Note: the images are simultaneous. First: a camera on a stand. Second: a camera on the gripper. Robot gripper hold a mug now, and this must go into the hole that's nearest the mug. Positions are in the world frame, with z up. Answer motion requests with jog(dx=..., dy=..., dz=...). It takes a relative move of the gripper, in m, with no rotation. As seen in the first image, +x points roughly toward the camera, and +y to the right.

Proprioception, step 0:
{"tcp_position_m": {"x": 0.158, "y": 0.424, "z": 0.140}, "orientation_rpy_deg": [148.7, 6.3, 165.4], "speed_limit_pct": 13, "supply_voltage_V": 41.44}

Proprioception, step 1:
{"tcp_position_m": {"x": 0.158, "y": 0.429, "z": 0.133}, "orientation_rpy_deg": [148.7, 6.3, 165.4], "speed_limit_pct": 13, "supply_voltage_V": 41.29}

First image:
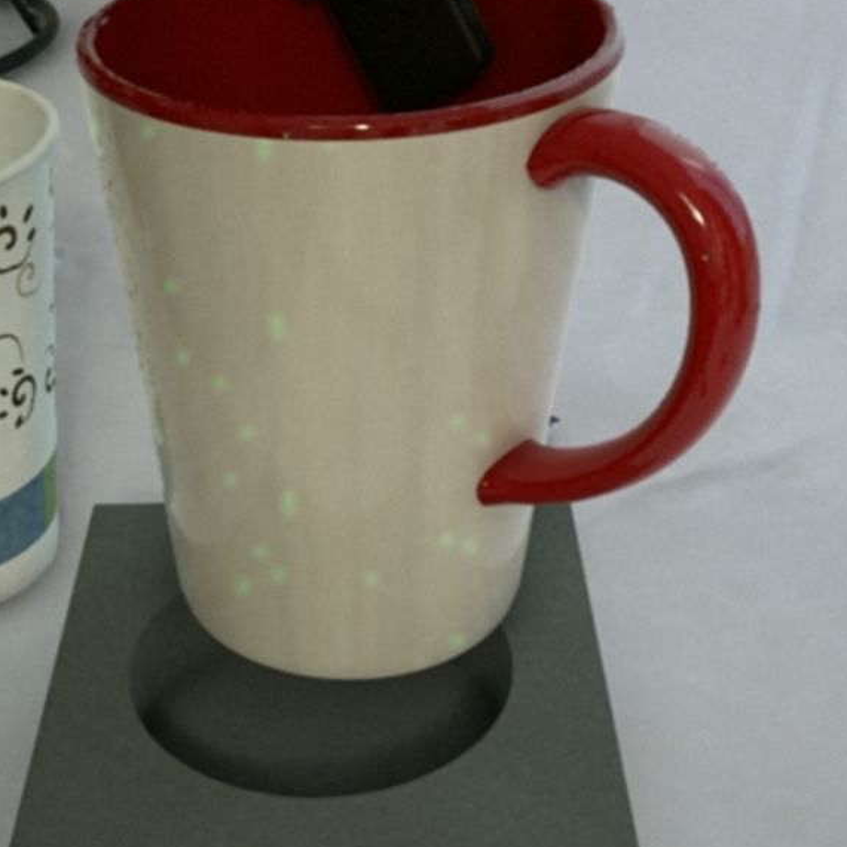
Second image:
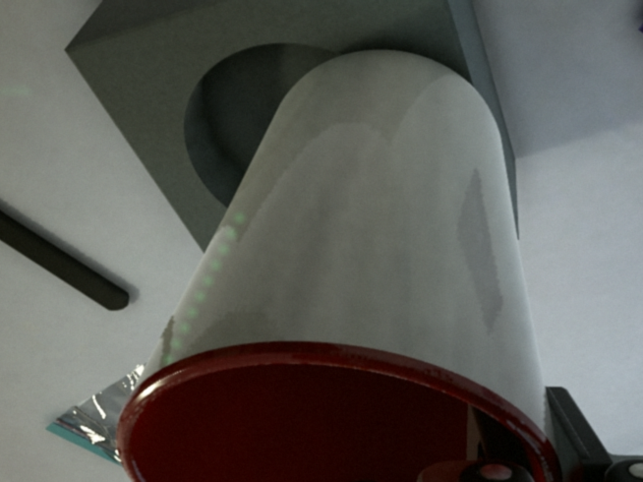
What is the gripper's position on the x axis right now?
0.158 m

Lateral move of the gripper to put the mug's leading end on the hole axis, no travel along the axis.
jog(dx=0.026, dy=-0.003, dz=0.000)
